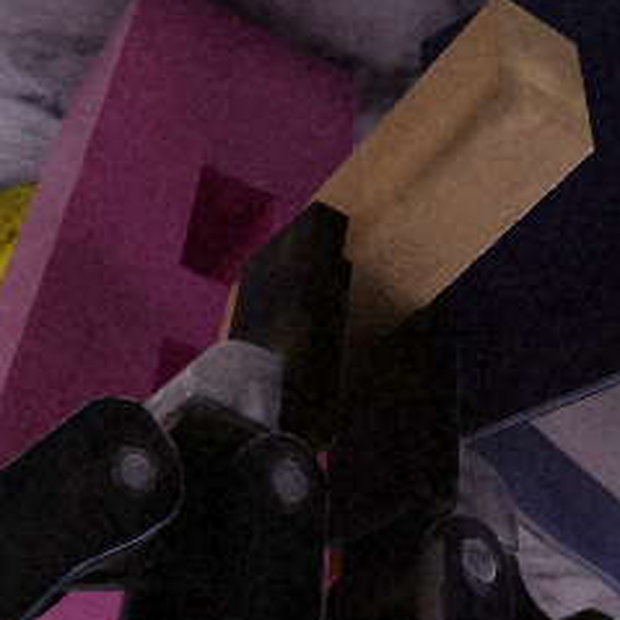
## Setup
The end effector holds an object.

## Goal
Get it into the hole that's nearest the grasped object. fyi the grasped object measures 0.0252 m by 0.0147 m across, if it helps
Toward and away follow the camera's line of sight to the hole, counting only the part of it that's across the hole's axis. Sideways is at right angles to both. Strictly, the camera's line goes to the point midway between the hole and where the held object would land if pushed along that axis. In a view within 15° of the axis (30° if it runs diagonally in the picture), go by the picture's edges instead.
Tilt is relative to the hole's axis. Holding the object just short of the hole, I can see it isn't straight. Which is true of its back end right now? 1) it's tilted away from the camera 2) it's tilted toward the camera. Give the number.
1
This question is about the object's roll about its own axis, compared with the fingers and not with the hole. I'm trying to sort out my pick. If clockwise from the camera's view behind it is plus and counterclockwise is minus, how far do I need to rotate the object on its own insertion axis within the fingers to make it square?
-6°
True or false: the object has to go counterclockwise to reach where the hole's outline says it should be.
True.
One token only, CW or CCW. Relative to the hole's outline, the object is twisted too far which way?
CW
